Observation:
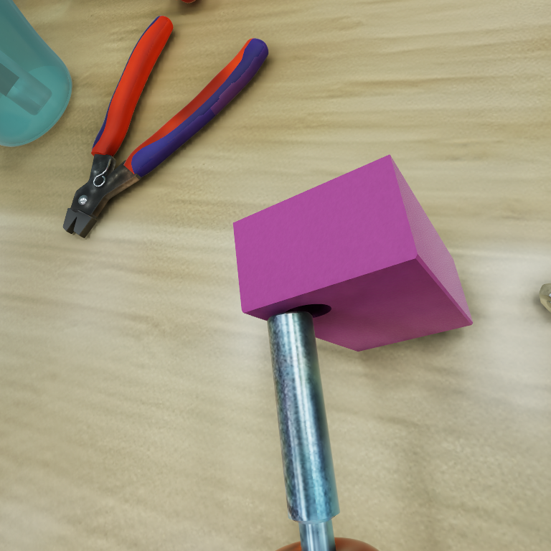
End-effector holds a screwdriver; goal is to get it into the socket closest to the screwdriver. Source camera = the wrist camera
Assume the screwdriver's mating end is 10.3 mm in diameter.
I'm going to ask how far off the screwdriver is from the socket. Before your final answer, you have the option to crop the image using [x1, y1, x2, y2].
[190, 250, 380, 440]
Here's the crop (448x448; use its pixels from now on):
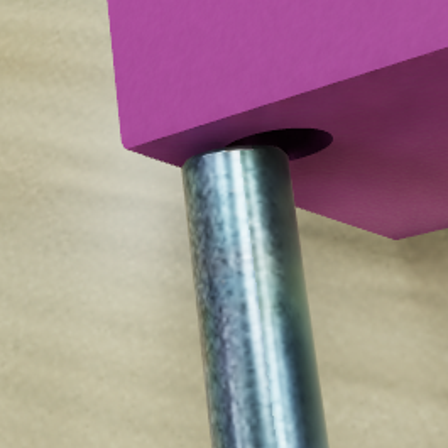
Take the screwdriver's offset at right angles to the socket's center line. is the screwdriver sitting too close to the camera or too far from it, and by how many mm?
too close to the camera, 2 mm
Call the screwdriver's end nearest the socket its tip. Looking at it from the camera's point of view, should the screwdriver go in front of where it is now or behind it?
behind
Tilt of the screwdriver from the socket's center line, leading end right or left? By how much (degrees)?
Right, 1.1°
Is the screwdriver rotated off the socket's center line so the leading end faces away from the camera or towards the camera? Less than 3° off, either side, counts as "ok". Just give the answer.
Towards
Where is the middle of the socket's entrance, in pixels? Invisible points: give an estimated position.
(276, 147)
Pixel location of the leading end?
(233, 157)
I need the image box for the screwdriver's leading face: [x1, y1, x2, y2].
[180, 143, 286, 170]
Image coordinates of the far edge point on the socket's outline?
(277, 163)
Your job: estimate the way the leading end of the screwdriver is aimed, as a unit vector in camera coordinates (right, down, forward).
[-0.11, -0.94, 0.31]
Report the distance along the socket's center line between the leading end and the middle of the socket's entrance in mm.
1 mm
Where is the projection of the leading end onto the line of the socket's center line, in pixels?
(277, 155)
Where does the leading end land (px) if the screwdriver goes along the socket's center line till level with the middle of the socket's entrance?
(232, 148)
